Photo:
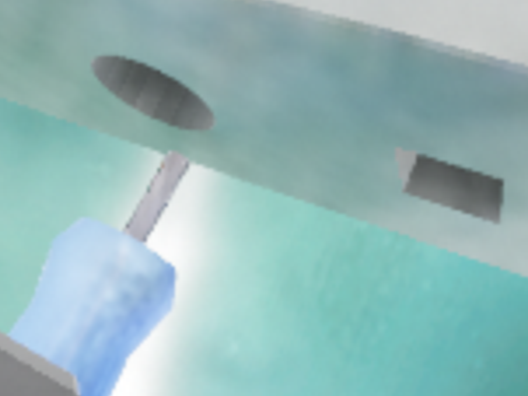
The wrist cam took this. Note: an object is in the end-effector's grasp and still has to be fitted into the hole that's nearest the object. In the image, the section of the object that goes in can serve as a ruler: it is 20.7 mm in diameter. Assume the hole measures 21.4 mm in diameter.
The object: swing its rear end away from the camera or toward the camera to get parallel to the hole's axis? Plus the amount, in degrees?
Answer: 1 deg toward

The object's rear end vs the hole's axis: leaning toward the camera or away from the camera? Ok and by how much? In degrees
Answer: 1 deg away

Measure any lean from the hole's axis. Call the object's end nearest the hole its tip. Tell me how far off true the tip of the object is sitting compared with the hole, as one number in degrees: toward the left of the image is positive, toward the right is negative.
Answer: -2°

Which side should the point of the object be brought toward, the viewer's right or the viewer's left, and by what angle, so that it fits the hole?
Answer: The viewer's left, 2°

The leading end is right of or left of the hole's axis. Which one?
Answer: Right

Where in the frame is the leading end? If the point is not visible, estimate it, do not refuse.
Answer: x=179, y=157

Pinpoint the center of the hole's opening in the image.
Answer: x=152, y=94

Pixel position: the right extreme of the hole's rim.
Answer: x=214, y=126

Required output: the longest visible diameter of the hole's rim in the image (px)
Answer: 137

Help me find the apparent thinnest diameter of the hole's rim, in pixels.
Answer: 45

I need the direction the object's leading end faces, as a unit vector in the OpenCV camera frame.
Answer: [0.50, -0.83, 0.25]

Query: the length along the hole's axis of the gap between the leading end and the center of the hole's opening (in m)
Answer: 0.006

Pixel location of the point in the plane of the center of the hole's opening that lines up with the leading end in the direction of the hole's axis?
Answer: x=197, y=122

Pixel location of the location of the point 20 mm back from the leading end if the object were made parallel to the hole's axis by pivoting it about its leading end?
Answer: x=120, y=272
